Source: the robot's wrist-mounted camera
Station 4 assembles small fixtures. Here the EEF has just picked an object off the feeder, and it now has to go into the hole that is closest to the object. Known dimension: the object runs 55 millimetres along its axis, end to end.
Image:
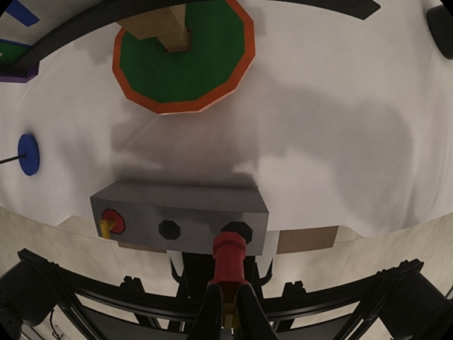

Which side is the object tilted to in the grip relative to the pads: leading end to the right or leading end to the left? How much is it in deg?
right, 1 deg
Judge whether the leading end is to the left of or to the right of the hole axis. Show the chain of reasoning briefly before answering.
Leading end at [229, 243], hole at [236, 235]
Gap along the axis ≈ 11.9 mm
Pushed straight in, it lands at [228, 233]
Its miss has a component of 7.5 px to the left
Scale that way ≈ 1.5 px/mm
Offset = 7.5 / 1.5 = 5.0 mm
Answer: left
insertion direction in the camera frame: [0.00, -0.24, 0.97]
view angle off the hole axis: 34 deg
